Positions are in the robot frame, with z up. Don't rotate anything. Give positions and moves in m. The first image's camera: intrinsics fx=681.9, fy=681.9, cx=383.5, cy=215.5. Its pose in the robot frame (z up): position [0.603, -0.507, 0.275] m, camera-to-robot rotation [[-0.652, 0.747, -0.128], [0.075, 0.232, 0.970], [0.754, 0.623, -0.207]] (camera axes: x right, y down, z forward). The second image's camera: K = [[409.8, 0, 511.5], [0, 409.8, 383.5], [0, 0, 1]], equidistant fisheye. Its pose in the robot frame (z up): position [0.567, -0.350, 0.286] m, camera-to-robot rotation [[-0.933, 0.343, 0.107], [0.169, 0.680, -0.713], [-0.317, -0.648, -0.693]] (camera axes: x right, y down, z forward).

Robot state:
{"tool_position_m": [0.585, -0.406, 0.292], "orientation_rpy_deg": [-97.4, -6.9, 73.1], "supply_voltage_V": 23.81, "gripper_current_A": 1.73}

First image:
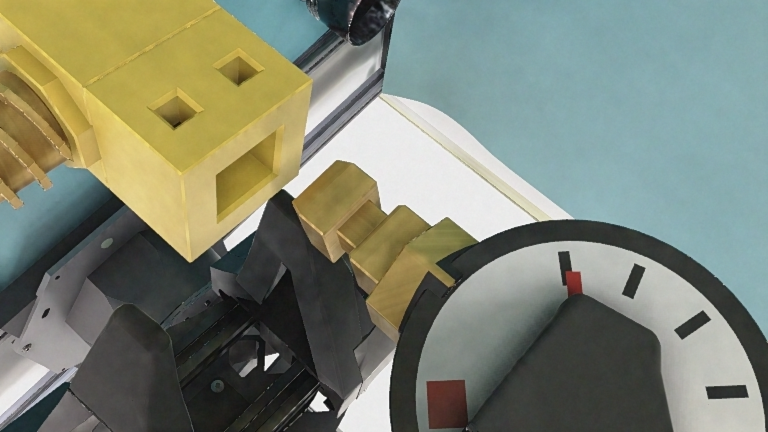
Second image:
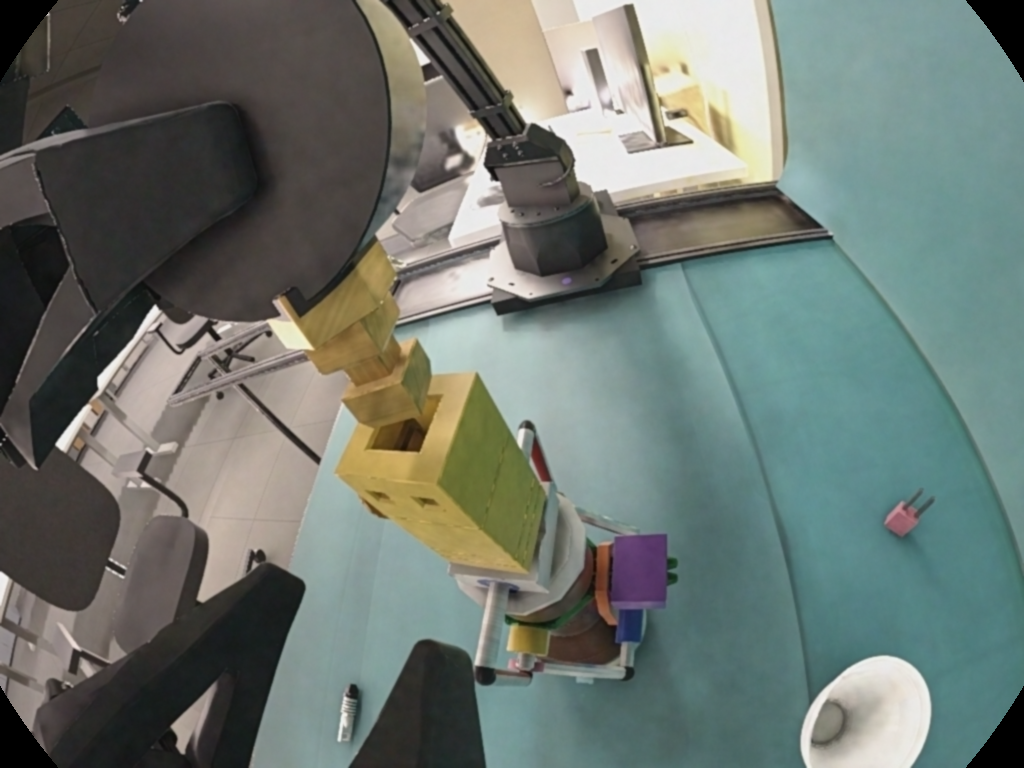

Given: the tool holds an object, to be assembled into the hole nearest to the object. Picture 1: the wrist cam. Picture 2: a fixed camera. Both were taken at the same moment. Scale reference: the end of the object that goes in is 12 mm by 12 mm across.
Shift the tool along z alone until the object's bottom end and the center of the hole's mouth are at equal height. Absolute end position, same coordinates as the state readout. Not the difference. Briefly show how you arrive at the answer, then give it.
Now at [0.585, -0.406, 0.292]
Move by [0.000, 0.000, -0.009]
x: 0.585 + 0.000 = 0.585
y: -0.406 + 0.000 = -0.406
z: 0.292 - 0.009 = 0.283
Answer: [0.585, -0.406, 0.283]
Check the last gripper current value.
1.73 A
